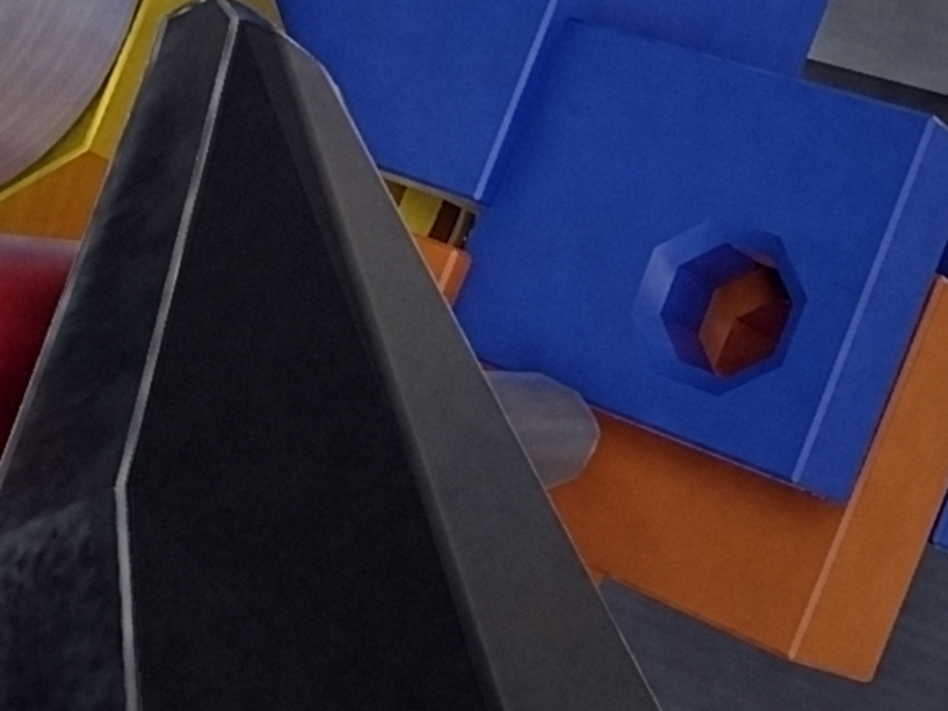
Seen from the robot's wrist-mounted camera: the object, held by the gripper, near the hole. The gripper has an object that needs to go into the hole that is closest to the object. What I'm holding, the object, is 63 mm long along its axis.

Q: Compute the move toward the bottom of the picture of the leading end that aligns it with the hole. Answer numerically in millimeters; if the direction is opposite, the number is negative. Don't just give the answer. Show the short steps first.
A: Leading end at [579, 432], hole at [717, 305]
Gap along the axis ≈ 6.1 mm
Pushed straight in, it lands at [625, 450]
Its miss has a component of 170.6 px toward the bottom of the picture
Scale that way ≈ 17.36 px/mm
Offset = 170.6 / 17.36 = 9.8 mm
Answer: -9.8

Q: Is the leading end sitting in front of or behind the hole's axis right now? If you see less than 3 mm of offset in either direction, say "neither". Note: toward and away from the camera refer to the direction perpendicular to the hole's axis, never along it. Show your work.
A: Leading end at [579, 432], hole at [717, 305]
Gap along the axis ≈ 6.1 mm
Pushed straight in, it lands at [625, 450]
Its miss has a component of 20.7 px away from the viewer
Scale that way ≈ 16.32 px/mm
Offset = 20.7 / 16.32 = 1.3 mm
Answer: neither

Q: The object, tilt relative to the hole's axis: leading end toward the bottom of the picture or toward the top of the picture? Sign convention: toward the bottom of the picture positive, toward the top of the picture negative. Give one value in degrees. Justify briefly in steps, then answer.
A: Leading end at [579, 432]
10 mm back along its center line: [495, 432]
If it were straight, that would be at [496, 399]
The difference has a component of 31.2 px toward the bottom of the picture
At about 18.85 px/mm, that's 31.2 / 18.85 = 1.7 mm
Its back end leans asin(1.7 / 10) = 10° that way, so its leading end points toward the top of the picture
Answer: -10

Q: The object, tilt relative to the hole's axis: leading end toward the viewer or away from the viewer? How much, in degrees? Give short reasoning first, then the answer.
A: Leading end at [579, 432]
10 mm back along its center line: [495, 432]
If it were straight, that would be at [496, 399]
The difference has a component of 11.4 px toward the viewer
At about 17.0 px/mm, that's 11.4 / 17.0 = 0.7 mm
Its back end leans asin(0.7 / 10) = 4° that way, so its leading end points away from the viewer
Answer: 4° away
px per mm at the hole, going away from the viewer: 16.4
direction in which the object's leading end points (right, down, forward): [0.63, 0.11, 0.77]
